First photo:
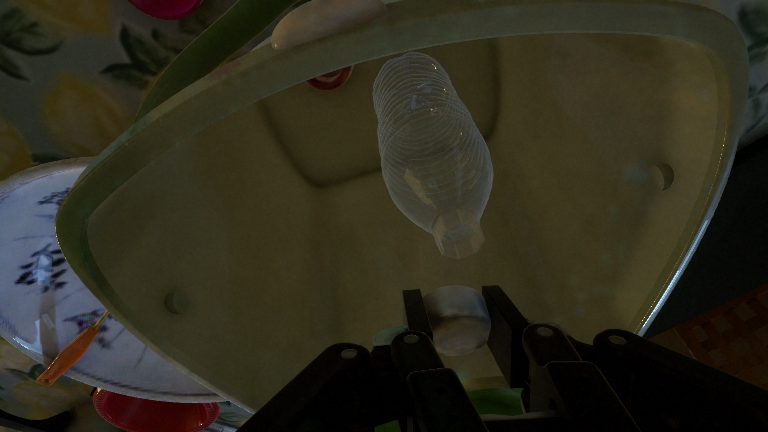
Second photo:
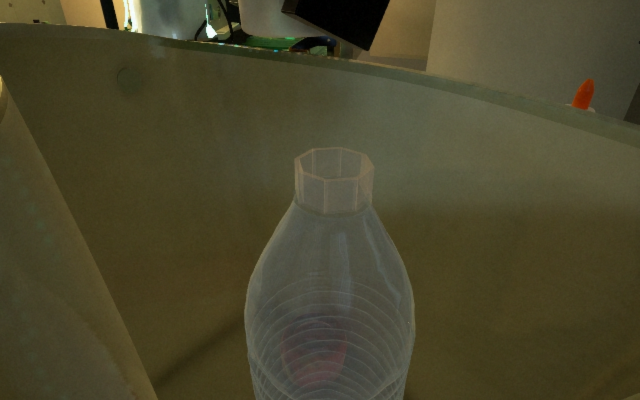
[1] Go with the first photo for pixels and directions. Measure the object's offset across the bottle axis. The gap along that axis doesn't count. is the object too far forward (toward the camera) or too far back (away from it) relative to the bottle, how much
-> too far back, 1.7 mm
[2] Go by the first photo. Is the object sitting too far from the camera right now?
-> Yes
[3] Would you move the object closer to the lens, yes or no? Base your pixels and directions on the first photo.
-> Yes
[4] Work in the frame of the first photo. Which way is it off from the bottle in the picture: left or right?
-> Left
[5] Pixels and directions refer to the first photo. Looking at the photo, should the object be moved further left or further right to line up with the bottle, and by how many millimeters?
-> Further right, 11.9 mm
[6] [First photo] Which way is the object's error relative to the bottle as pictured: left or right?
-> Left
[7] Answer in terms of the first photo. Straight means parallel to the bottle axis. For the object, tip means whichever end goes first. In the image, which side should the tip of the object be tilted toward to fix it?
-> Left
